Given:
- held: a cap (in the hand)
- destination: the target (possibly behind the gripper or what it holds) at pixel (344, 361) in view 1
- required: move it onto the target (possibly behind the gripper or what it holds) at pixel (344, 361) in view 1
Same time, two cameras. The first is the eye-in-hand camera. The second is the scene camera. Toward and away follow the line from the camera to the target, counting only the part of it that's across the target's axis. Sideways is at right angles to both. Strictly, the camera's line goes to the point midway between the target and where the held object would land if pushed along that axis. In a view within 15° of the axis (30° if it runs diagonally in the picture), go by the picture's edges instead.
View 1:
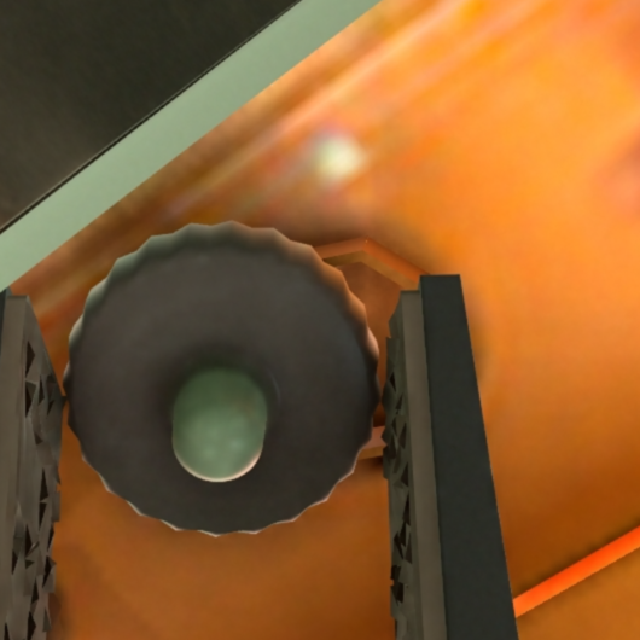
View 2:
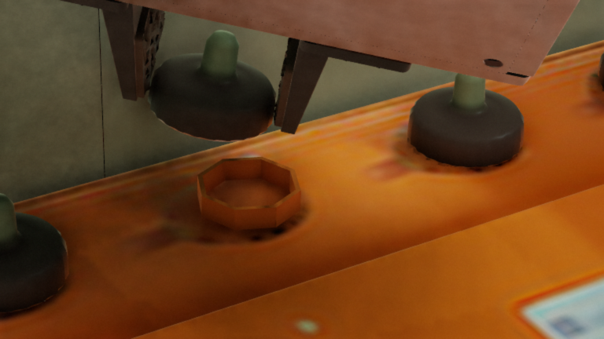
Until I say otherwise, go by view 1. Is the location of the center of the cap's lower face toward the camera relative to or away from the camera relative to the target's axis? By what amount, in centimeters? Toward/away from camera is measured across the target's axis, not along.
toward, 0.1 cm
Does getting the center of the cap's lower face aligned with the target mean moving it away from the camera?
yes
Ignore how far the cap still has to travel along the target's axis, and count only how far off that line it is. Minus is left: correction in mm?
13 mm
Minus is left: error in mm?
-13 mm
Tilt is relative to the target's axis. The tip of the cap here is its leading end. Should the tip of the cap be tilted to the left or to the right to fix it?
The tip should be tilted to the right.
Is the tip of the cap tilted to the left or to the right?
The tip is tilted to the left.
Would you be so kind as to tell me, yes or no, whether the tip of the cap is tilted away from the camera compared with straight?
Yes
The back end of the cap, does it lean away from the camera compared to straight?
No
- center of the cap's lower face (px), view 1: (225, 368)
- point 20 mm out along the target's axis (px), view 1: (326, 423)
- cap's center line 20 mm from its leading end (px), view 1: (218, 432)
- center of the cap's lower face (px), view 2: (209, 111)
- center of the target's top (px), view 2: (248, 182)
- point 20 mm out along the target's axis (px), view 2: (249, 121)
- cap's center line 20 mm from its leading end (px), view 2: (221, 49)
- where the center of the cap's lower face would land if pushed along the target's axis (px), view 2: (209, 169)
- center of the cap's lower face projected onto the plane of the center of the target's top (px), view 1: (253, 314)
